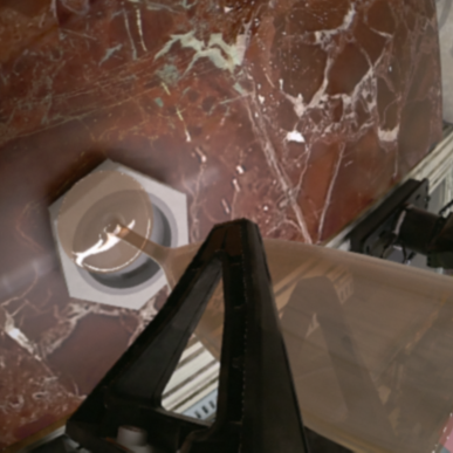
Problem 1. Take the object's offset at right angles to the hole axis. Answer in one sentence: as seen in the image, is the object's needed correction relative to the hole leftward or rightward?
Its needed correction is rightward.
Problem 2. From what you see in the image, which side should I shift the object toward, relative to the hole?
The right
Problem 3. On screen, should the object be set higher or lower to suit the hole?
lower
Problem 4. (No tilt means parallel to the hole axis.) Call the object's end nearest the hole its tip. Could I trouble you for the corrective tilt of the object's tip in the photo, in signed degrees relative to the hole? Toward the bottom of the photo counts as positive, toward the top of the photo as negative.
-5°
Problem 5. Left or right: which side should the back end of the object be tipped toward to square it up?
Left
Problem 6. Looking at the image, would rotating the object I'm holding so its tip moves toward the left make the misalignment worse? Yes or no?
Yes
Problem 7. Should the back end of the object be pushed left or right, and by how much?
Left, 6°
